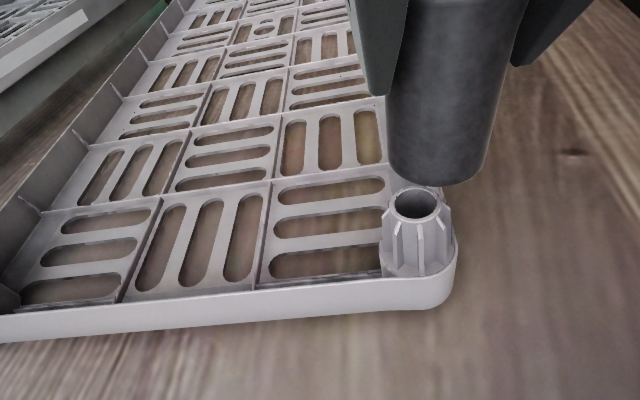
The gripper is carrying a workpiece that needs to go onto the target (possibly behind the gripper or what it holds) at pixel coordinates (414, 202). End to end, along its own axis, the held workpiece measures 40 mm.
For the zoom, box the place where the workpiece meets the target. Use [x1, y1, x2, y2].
[220, 0, 590, 370]
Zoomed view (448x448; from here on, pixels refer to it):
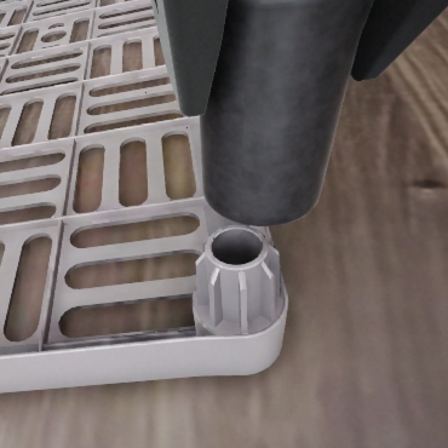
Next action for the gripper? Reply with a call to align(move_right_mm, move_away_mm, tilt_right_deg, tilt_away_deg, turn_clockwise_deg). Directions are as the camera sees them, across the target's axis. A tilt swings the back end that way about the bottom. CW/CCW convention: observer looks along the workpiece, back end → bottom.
align(-5.0, 0.1, -4, -6, 0)
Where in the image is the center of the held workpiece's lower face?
(259, 194)
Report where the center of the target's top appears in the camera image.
(235, 245)
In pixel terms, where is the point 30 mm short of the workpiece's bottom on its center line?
(273, 42)
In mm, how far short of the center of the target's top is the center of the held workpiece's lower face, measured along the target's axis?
15 mm
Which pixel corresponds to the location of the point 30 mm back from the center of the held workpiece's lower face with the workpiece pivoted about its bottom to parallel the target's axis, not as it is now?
(261, 50)
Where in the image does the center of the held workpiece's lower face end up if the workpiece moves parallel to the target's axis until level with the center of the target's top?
(258, 245)
